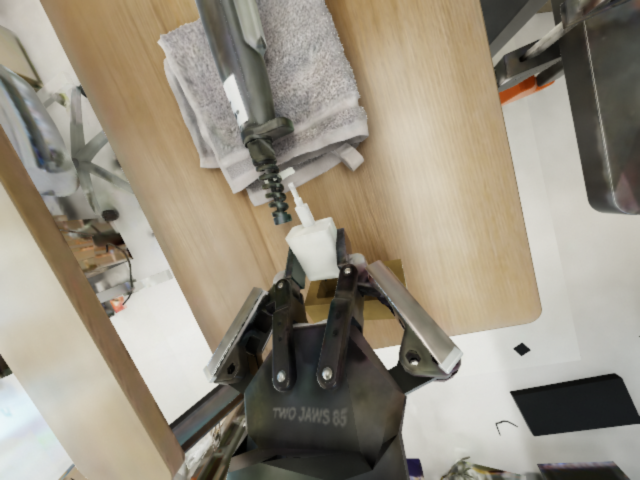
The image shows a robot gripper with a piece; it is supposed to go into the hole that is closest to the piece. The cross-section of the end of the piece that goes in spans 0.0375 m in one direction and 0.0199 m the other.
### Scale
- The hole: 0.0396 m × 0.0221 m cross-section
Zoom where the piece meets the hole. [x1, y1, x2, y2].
[230, 170, 400, 340]
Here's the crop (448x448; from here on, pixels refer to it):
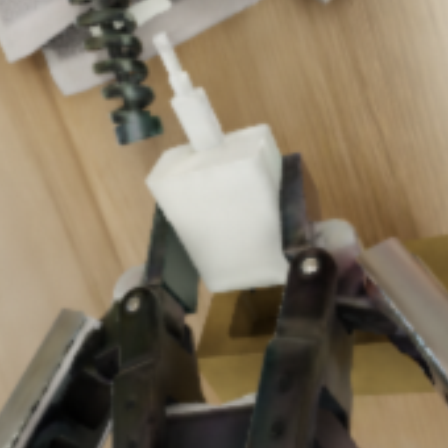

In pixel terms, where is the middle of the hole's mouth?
x=282, y=308

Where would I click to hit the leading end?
x=271, y=285

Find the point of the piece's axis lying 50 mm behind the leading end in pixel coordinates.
x=213, y=169

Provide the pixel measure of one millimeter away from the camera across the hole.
2.0

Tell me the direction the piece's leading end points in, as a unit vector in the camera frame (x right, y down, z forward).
[0.38, 0.80, 0.47]

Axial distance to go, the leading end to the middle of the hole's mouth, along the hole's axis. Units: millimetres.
10 mm

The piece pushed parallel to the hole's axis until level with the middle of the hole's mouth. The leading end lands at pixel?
x=281, y=304

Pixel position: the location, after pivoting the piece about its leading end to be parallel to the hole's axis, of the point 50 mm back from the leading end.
x=213, y=172

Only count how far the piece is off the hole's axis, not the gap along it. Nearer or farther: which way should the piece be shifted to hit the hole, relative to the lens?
Nearer

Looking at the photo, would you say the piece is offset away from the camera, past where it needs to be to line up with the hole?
Yes

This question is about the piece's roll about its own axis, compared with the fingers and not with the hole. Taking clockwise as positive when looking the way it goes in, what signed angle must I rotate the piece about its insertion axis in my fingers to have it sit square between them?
-7.0°

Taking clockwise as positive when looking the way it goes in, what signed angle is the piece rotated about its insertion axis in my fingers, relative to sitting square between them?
7.0°

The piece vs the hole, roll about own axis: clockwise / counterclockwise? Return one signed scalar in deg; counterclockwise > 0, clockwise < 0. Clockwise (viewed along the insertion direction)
-1.4
